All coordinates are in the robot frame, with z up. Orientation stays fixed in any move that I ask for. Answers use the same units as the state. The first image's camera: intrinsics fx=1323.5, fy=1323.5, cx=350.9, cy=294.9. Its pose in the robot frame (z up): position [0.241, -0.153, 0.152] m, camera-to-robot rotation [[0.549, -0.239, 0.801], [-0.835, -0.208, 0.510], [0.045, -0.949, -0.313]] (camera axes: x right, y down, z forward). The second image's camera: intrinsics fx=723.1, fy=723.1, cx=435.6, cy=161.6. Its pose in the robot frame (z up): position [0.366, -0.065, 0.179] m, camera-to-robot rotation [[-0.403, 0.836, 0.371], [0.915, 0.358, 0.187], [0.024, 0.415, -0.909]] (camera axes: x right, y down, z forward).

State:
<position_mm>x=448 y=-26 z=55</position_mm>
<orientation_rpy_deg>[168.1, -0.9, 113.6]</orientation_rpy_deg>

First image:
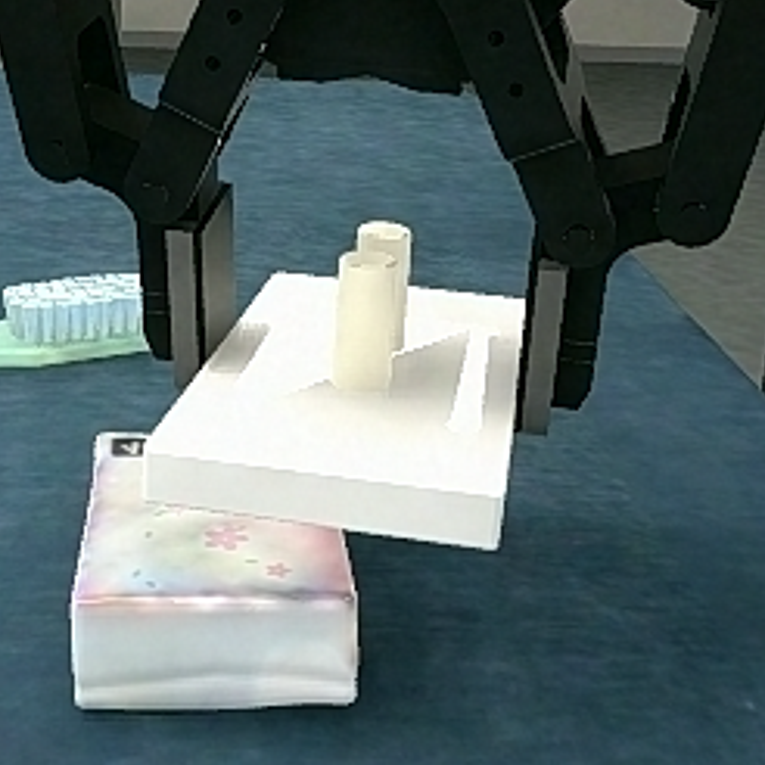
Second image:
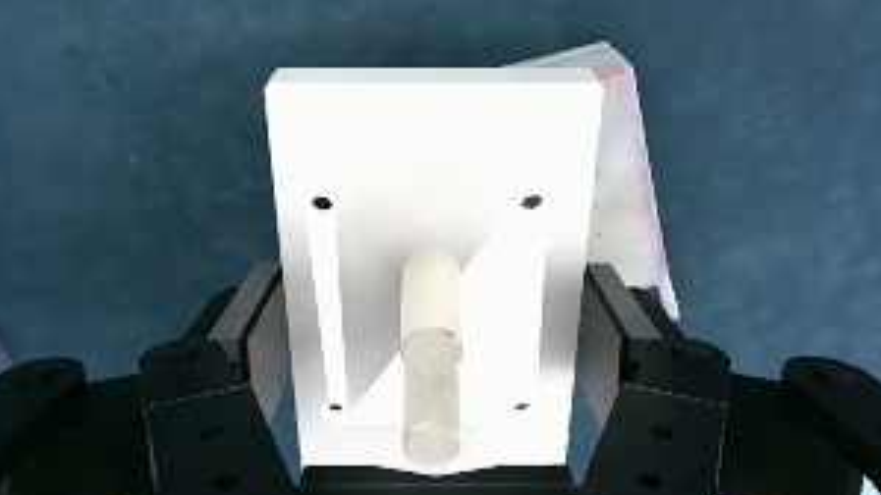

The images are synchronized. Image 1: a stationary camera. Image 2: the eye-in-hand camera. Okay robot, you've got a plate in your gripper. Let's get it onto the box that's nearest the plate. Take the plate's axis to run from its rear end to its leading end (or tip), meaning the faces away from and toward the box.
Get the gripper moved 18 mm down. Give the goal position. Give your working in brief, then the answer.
Now at x=448 y=-26 z=55
Move by x=0 y=0 z=-18
x: 448 + 0 = 448
y: -26 + 0 = -26
z: 55 - 18 = 37
So: x=448 y=-26 z=37

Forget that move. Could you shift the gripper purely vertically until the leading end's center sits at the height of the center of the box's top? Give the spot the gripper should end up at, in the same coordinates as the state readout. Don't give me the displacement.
x=448 y=-26 z=30
